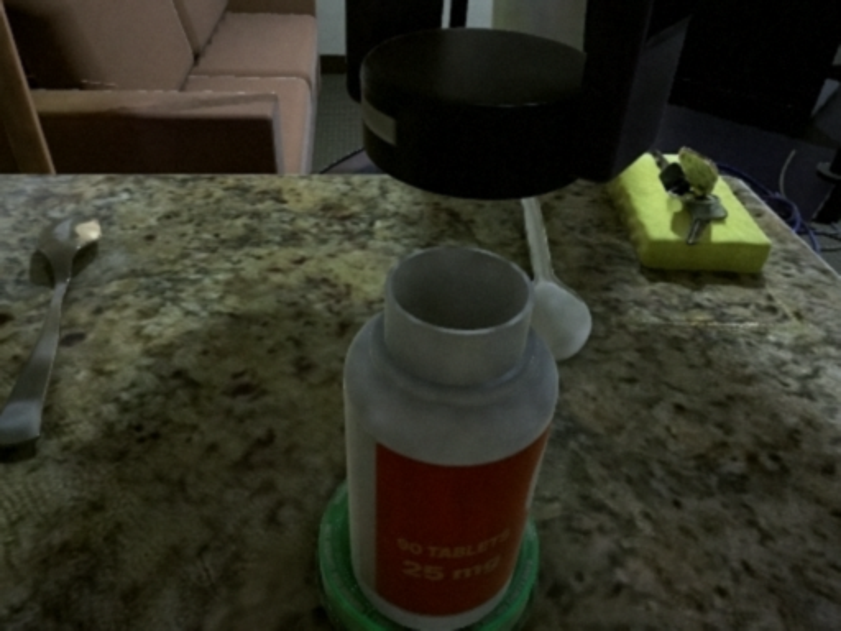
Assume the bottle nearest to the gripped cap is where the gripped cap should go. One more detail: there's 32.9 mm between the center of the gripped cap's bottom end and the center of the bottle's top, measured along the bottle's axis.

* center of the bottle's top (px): (459, 285)
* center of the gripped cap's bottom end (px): (477, 145)
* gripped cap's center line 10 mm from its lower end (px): (482, 88)
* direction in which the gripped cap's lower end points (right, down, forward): [-0.03, 0.77, 0.64]
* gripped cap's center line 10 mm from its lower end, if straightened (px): (483, 87)
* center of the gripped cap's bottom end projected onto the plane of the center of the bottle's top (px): (460, 294)
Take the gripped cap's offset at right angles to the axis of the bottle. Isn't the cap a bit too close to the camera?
Yes
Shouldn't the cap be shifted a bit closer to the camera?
No
